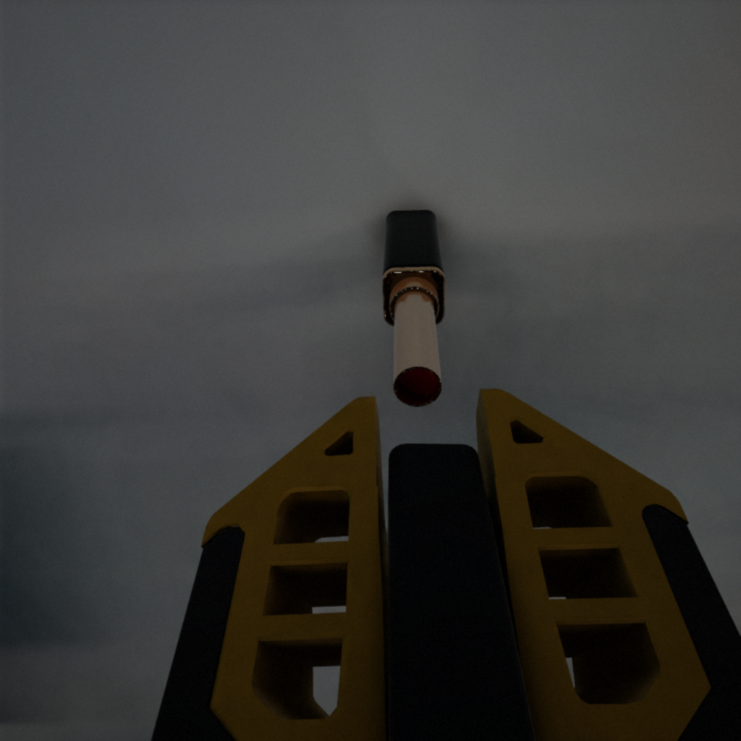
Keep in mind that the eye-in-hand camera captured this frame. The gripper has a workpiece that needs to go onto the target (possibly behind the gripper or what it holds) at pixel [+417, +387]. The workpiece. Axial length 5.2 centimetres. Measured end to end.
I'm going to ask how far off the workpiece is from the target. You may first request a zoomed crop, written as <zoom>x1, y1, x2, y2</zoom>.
<zoom>180, 300, 610, 730</zoom>
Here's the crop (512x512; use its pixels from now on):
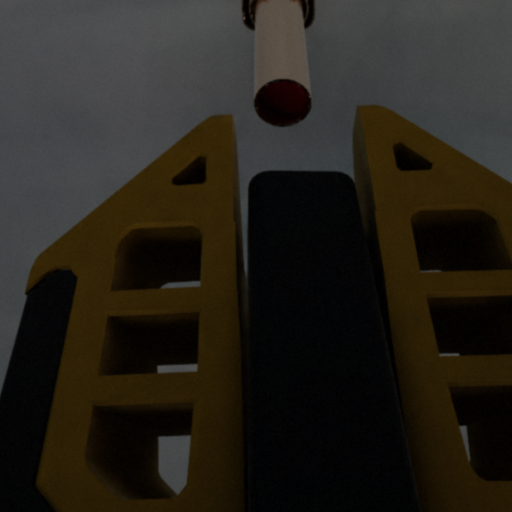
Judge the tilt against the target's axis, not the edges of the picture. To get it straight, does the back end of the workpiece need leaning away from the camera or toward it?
Away from the camera
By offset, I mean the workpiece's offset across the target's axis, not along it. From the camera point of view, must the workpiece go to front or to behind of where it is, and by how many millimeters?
To front, 6 mm
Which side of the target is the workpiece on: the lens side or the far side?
the far side
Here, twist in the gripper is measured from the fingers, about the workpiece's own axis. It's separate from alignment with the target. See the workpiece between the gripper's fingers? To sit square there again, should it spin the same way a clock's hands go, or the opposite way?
It should spin the opposite way to a clock's hands, by 4°.
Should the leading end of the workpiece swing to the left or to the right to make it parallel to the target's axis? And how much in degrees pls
1° right
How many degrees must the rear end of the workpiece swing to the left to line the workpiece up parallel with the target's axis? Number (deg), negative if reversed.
1
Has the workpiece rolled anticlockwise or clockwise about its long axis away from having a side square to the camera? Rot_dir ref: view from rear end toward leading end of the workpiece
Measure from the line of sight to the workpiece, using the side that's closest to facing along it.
Clockwise
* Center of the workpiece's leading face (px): (300, 213)
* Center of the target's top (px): (282, 103)
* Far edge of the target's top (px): (284, 127)
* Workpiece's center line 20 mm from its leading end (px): (310, 320)
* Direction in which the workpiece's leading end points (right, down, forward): [0.02, -0.49, 0.87]
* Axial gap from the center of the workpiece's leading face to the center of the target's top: 19 mm
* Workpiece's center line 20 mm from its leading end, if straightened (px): (307, 325)
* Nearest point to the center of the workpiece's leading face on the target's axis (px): (286, 180)
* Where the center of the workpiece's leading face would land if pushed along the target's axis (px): (295, 134)
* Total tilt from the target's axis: 3°
